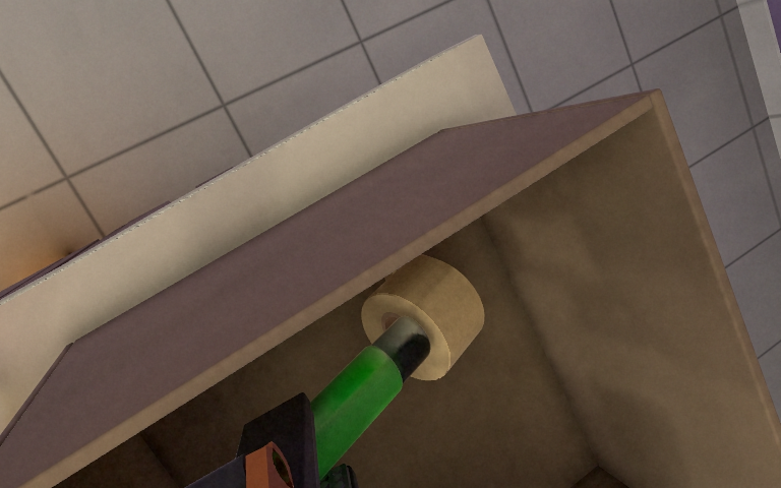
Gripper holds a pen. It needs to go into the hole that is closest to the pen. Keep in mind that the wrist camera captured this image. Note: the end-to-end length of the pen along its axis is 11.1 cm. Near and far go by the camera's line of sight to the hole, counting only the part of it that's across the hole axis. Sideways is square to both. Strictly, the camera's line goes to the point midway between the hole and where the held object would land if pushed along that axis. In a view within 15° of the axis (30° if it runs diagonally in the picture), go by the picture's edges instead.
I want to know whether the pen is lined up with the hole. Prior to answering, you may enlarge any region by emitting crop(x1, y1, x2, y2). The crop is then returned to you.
crop(260, 278, 470, 488)
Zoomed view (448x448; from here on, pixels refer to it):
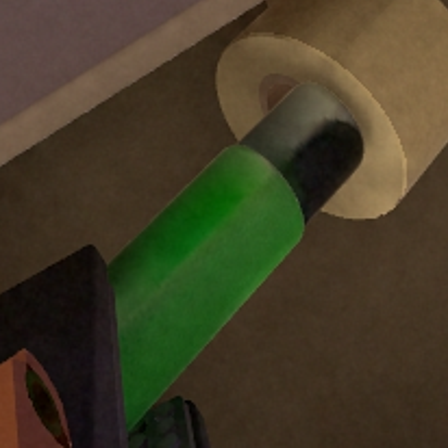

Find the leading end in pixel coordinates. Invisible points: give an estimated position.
[333, 119]

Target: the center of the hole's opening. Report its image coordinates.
[305, 130]

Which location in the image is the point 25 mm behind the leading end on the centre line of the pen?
[247, 210]

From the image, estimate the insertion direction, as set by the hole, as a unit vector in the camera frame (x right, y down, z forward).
[0.58, -0.51, 0.63]

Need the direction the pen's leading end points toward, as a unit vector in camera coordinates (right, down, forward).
[0.60, -0.50, 0.62]

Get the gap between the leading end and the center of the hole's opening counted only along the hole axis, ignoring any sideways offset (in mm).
2.1 mm

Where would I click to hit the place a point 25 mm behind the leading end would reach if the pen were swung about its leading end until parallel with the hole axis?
[250, 211]

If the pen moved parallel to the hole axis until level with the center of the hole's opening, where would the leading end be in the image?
[340, 112]

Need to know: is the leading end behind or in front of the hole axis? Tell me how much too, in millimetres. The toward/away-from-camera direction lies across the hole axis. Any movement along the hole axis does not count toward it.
In front, 11.7 mm

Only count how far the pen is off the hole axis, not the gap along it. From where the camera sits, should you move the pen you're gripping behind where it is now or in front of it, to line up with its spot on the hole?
Behind

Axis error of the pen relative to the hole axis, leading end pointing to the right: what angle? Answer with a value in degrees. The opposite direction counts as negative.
1
